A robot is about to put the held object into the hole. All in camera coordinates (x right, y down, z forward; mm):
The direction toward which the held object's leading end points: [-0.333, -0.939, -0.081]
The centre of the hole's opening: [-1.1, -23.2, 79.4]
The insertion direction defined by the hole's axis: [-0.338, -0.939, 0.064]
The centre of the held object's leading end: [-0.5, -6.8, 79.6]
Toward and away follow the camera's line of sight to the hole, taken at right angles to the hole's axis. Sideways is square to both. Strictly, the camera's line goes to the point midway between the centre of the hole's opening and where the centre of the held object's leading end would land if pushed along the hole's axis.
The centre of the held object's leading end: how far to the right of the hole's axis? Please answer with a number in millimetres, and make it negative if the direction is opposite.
-5.0
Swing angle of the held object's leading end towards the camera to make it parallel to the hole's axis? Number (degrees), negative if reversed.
-8
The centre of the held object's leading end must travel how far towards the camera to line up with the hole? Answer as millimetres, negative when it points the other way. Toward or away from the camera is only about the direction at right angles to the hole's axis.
0.9
